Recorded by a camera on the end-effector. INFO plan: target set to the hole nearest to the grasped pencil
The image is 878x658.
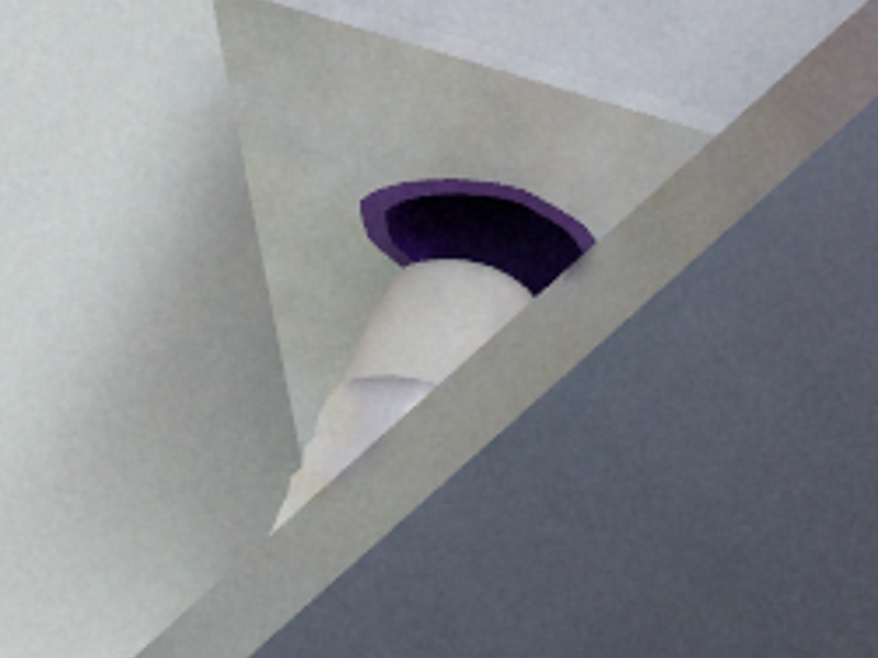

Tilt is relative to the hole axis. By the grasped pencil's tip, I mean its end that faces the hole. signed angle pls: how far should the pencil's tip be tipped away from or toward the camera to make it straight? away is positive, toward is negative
-2°
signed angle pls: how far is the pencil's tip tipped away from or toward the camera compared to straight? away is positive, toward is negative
+2°
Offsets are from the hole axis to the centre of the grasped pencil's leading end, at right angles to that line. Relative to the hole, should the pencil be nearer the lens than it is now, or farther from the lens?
Nearer
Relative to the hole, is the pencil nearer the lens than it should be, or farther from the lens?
Farther
